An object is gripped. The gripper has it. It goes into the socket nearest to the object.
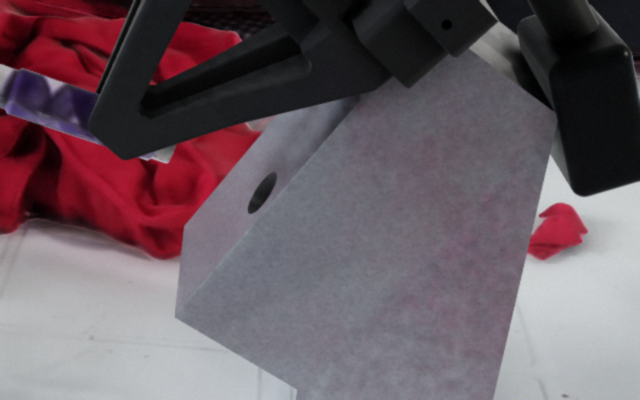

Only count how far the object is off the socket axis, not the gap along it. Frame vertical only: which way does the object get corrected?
Toward the top

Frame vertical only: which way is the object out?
Toward the bottom

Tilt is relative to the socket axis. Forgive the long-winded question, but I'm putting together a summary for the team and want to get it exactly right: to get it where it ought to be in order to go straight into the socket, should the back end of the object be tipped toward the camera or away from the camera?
Toward

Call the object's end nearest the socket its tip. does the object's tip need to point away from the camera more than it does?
yes

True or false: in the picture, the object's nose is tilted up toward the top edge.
True

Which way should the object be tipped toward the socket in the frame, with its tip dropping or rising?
dropping

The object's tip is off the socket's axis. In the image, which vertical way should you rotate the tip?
Down
